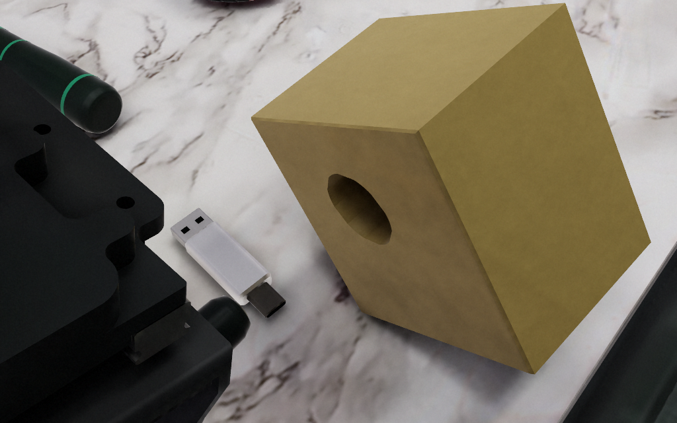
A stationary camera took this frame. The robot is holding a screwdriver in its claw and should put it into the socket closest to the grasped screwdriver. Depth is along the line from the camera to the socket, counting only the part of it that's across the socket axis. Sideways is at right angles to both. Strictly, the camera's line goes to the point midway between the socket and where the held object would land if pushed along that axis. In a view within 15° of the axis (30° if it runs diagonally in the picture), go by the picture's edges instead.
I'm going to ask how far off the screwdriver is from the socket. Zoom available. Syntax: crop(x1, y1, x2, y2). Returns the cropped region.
crop(90, 80, 400, 390)
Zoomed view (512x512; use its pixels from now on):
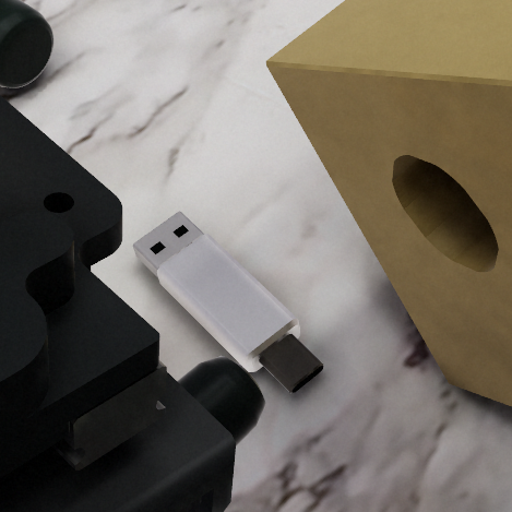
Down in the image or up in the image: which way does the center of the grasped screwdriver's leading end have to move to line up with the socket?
Down
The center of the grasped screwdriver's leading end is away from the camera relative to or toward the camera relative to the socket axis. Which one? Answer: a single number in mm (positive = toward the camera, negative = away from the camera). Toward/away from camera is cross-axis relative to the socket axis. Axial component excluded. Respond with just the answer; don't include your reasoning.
+3.1
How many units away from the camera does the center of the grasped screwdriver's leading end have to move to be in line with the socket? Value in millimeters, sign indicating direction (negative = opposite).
+3.1
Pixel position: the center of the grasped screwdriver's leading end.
(247, 377)
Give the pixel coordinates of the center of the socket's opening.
(443, 214)
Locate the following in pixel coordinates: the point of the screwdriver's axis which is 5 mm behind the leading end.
(221, 400)
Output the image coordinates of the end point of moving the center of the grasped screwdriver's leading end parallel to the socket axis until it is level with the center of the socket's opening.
(444, 202)
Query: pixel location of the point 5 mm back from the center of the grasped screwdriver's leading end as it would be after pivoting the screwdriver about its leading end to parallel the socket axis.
(221, 400)
